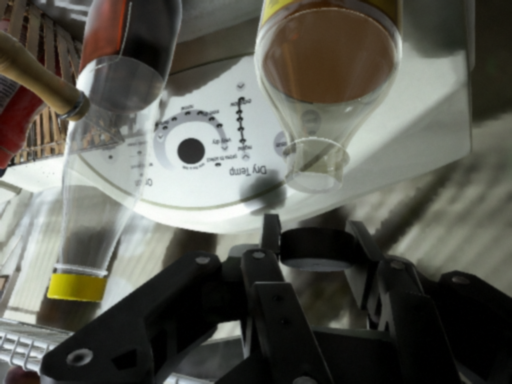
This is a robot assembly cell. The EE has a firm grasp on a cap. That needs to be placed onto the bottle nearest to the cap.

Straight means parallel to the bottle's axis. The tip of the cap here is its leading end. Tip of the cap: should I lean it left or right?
Right.
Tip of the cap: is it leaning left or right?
Left.
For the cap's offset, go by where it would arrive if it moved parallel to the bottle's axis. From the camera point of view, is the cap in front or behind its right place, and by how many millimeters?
Behind, 4.6 mm
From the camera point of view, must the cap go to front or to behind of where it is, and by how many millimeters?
To front, 4.6 mm
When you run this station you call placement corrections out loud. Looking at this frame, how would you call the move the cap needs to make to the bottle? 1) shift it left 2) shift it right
1
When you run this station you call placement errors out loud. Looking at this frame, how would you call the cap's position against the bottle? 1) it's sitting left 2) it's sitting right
2
